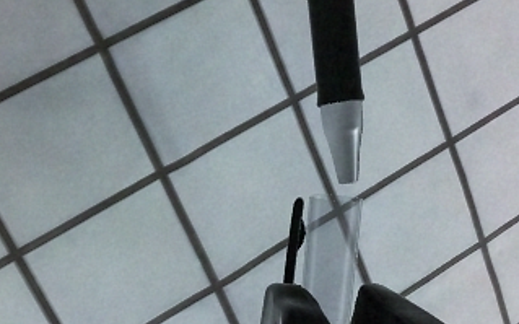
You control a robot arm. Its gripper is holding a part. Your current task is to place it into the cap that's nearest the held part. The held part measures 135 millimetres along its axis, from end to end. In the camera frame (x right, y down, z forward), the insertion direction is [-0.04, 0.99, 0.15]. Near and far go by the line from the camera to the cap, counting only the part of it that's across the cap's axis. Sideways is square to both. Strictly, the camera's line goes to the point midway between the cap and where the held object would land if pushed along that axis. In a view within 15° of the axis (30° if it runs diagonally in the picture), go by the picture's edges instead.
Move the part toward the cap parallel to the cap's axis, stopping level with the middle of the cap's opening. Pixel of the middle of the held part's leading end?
[347, 198]

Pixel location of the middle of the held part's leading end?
[348, 183]

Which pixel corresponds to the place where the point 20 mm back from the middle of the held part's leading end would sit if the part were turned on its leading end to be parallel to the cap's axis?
[358, 76]

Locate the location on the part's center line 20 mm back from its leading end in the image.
[338, 79]

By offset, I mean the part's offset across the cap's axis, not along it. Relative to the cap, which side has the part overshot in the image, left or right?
Right

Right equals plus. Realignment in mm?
-2.1 mm

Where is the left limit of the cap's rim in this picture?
[310, 195]

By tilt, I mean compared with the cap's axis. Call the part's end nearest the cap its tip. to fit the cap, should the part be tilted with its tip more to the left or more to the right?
left

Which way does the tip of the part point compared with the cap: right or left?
Right
